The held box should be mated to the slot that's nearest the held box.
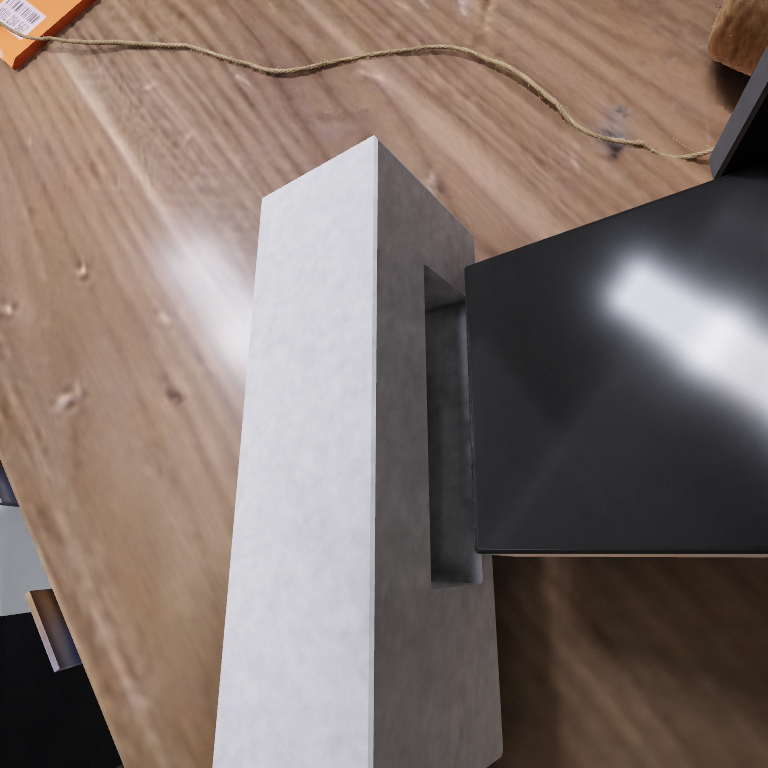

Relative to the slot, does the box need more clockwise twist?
No.
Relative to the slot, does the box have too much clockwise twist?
Yes.
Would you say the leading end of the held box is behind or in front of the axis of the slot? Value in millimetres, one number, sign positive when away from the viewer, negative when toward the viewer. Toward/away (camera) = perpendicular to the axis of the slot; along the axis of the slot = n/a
9
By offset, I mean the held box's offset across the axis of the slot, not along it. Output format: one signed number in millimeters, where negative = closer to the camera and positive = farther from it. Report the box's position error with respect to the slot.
9
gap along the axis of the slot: 4 mm
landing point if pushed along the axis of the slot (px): [468, 409]
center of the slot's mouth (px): [452, 420]
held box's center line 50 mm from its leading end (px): [729, 363]
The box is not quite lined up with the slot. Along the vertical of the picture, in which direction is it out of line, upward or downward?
Upward
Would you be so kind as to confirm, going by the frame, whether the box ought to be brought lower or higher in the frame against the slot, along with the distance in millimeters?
Lower, 2 mm
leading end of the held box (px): [482, 406]
